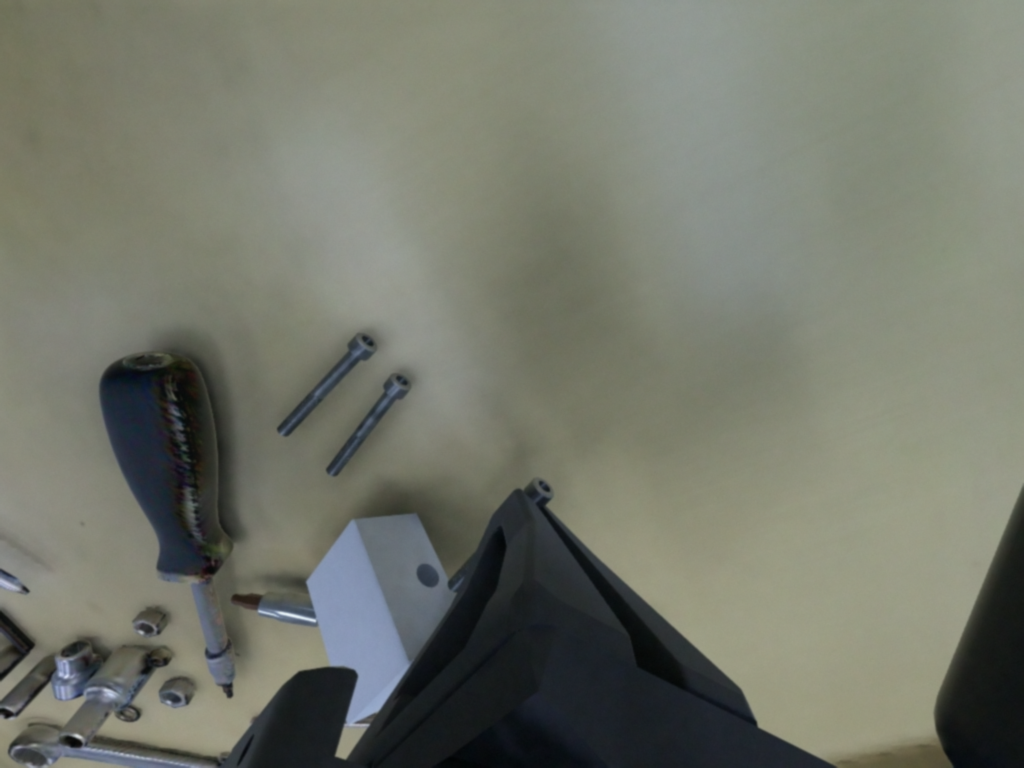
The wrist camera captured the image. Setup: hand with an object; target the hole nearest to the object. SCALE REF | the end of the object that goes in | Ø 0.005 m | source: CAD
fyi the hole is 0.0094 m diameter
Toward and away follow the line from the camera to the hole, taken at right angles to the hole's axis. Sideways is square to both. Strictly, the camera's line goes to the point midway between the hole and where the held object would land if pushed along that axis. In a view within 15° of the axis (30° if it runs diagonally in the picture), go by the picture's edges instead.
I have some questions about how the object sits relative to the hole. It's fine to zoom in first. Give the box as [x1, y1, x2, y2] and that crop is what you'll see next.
[370, 540, 480, 650]
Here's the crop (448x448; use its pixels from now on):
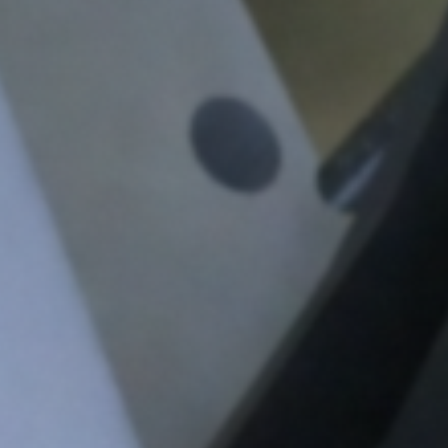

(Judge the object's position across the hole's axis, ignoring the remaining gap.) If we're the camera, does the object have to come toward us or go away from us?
away from us

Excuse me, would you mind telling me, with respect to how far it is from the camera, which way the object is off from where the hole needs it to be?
Too near the camera
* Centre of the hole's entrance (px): (235, 143)
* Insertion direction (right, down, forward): [-0.59, 0.73, 0.34]
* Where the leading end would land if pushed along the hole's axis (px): (292, 238)
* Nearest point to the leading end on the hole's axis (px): (279, 95)
